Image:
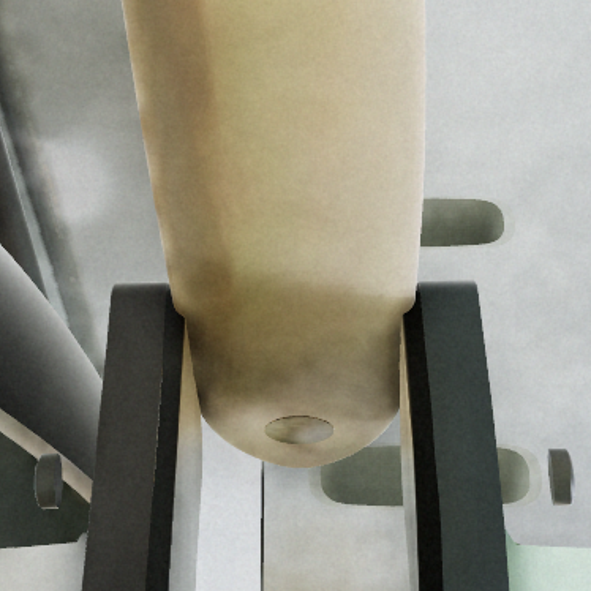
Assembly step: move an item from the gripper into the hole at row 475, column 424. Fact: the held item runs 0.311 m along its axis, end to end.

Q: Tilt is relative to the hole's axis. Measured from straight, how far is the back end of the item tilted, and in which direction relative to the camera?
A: 9°, toward the camera
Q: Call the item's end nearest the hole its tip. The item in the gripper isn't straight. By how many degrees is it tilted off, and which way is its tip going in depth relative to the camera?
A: 9°, tip away from the camera
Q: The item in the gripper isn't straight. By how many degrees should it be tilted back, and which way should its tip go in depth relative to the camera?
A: 9°, tip toward the camera
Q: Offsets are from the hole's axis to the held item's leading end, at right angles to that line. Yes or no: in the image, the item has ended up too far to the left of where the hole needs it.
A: Yes
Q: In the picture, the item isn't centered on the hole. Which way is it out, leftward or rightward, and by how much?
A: Leftward, 12.3 mm
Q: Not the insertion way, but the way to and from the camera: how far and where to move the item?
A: 3.7 mm farther from the camera
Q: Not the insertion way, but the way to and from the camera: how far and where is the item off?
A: 3.7 mm too close to the camera
